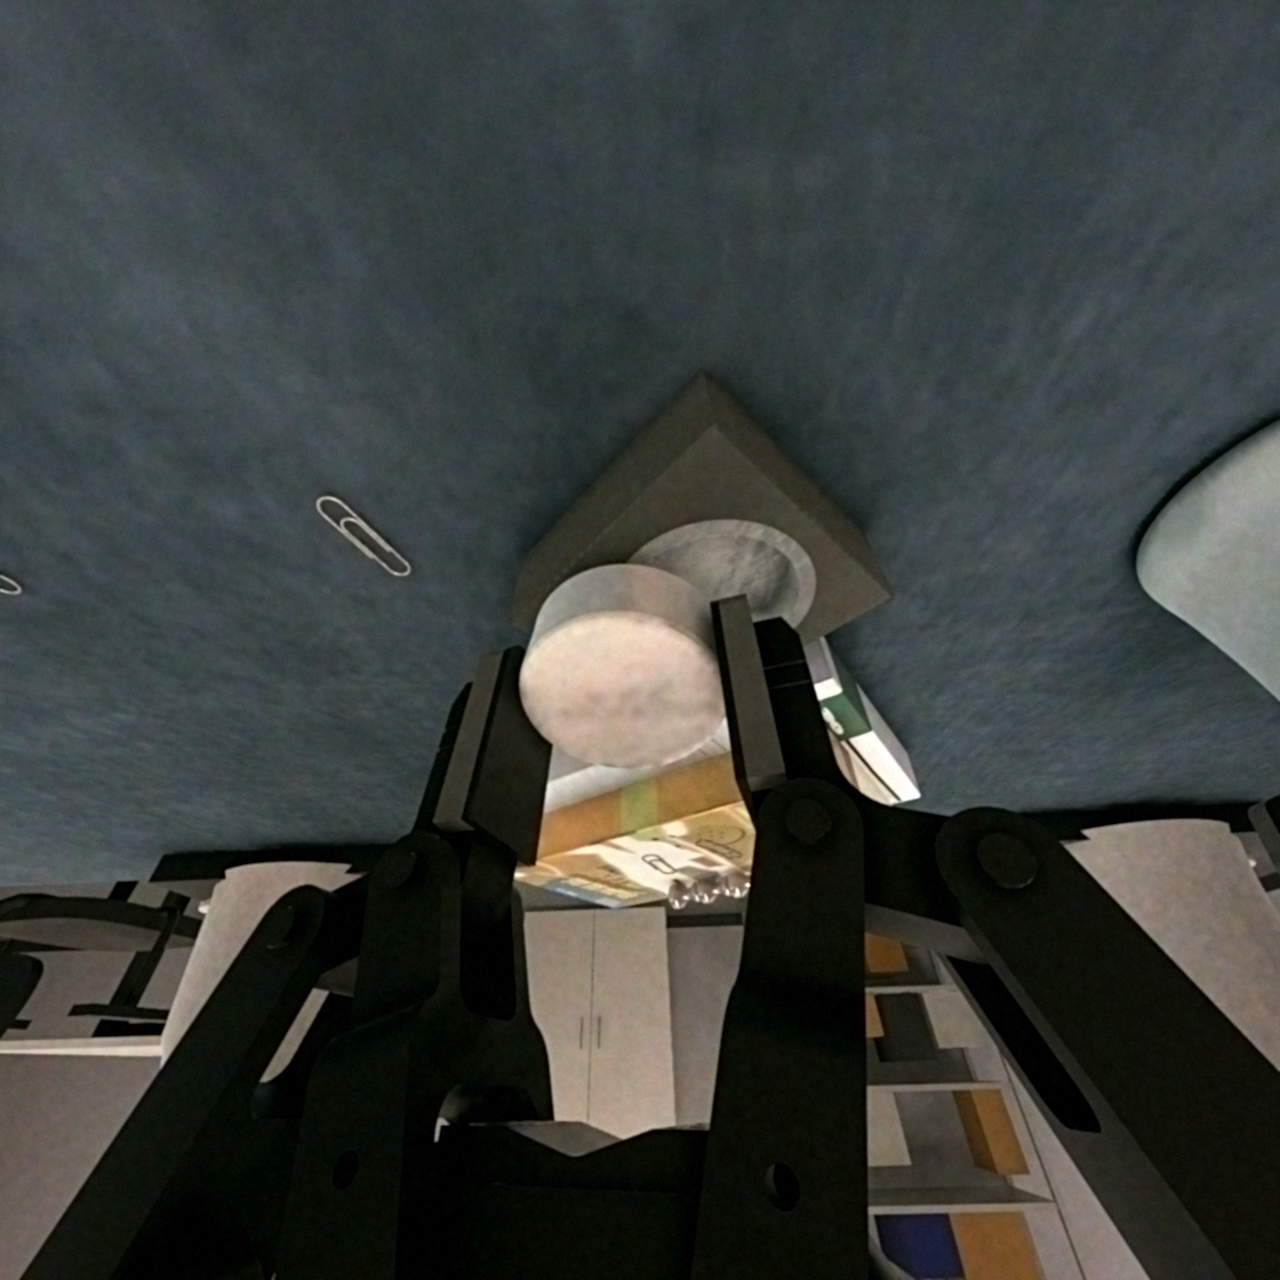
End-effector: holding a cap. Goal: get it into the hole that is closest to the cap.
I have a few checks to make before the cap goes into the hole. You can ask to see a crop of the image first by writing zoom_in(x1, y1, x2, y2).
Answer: zoom_in(380, 290, 990, 900)
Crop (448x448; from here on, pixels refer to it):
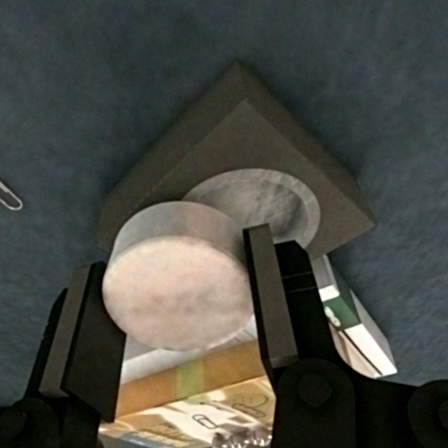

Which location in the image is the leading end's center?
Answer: (183, 262)

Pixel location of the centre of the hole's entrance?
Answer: (244, 229)

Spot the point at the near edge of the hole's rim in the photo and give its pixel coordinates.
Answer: (244, 179)

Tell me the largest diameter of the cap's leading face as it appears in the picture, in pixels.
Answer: 139

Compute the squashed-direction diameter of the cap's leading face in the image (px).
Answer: 111

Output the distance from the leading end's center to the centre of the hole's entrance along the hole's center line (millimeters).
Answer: 17

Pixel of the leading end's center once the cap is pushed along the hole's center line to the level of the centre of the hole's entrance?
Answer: (182, 221)

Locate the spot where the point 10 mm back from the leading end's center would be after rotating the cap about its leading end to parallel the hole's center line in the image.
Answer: (183, 290)

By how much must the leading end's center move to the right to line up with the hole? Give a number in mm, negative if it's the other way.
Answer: +20

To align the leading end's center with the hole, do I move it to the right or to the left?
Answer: Right

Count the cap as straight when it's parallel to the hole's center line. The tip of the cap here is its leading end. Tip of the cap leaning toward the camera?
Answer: No

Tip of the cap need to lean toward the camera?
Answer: Yes

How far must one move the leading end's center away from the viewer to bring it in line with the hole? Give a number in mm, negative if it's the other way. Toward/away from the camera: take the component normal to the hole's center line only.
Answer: +6

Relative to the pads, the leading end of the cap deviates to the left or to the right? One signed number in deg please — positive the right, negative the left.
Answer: -1
